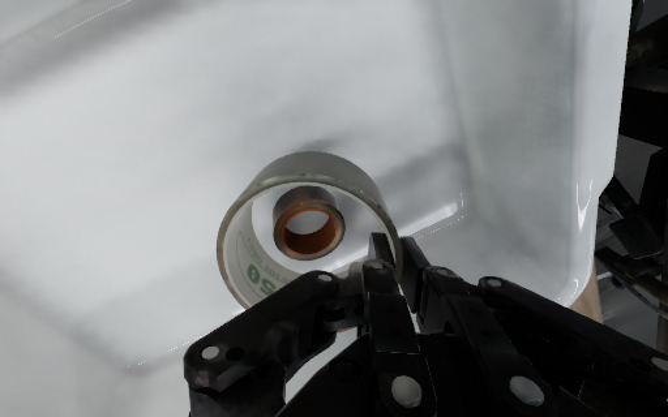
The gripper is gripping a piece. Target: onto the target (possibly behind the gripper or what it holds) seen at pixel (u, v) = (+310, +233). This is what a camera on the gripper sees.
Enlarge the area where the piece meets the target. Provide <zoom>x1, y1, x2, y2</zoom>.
<zoom>200, 120, 430, 350</zoom>
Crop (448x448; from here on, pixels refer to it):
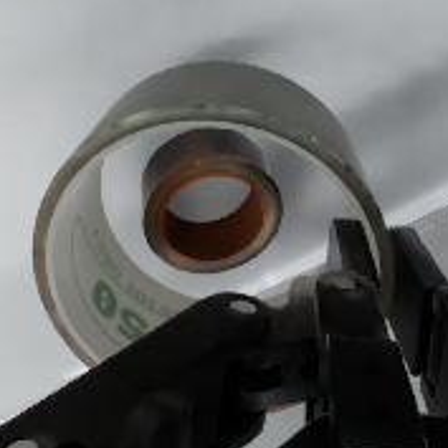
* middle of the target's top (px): (214, 219)
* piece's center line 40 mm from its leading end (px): (216, 263)
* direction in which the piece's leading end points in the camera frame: [0.00, -0.37, 0.93]
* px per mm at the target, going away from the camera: 2.4
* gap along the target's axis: 13 mm
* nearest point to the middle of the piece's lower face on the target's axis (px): (219, 241)
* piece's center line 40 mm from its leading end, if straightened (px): (247, 281)
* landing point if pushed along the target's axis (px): (219, 178)
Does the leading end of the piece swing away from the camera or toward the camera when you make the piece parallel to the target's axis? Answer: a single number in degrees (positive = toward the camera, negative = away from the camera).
11
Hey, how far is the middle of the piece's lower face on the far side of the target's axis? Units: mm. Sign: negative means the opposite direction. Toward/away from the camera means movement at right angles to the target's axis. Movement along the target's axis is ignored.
-16
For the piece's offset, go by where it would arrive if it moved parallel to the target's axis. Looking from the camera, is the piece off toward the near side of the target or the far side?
Near side
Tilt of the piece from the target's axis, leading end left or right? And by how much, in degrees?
right, 9°
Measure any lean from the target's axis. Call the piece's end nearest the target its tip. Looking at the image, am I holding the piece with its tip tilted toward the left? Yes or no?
No
